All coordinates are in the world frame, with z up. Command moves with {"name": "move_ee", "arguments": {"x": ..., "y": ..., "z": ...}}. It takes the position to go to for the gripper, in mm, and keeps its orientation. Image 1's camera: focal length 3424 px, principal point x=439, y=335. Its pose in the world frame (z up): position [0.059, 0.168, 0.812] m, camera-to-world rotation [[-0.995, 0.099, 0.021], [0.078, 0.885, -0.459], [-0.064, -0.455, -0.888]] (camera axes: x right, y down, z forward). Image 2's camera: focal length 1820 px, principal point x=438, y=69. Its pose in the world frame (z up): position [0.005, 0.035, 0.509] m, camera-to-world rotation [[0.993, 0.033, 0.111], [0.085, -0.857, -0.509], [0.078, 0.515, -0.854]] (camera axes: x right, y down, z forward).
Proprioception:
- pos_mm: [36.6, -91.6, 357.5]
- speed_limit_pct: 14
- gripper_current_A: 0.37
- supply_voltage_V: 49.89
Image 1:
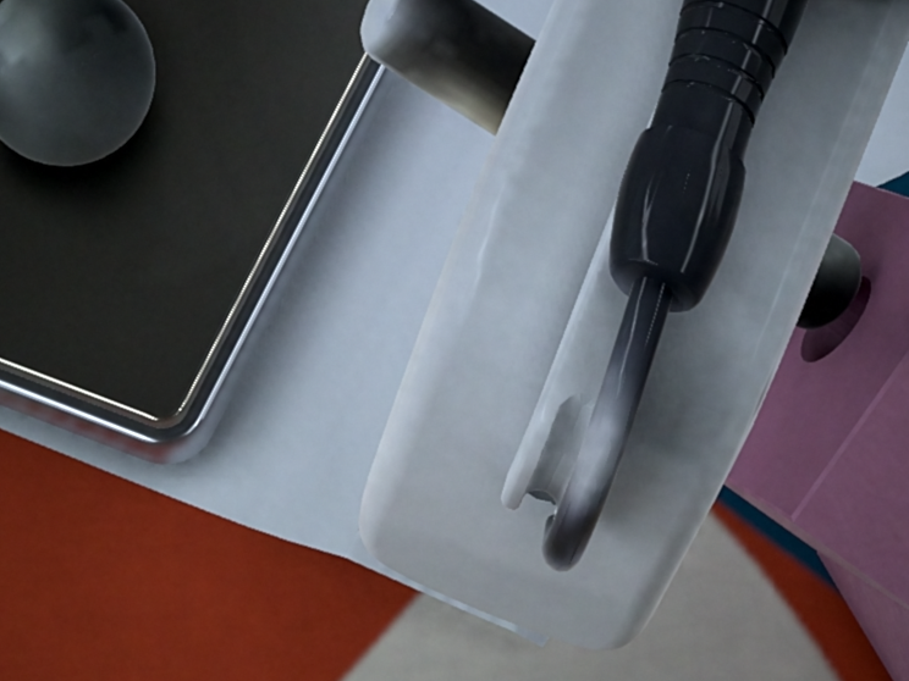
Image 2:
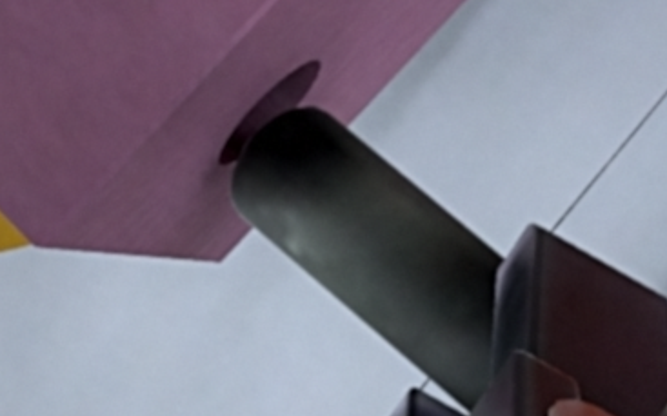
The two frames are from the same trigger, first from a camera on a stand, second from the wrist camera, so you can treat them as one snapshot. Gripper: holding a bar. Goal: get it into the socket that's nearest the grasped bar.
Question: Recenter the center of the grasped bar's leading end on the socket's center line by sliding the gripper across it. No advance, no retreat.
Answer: {"name": "move_ee", "arguments": {"x": 38.9, "y": -89.7, "z": 356.0}}
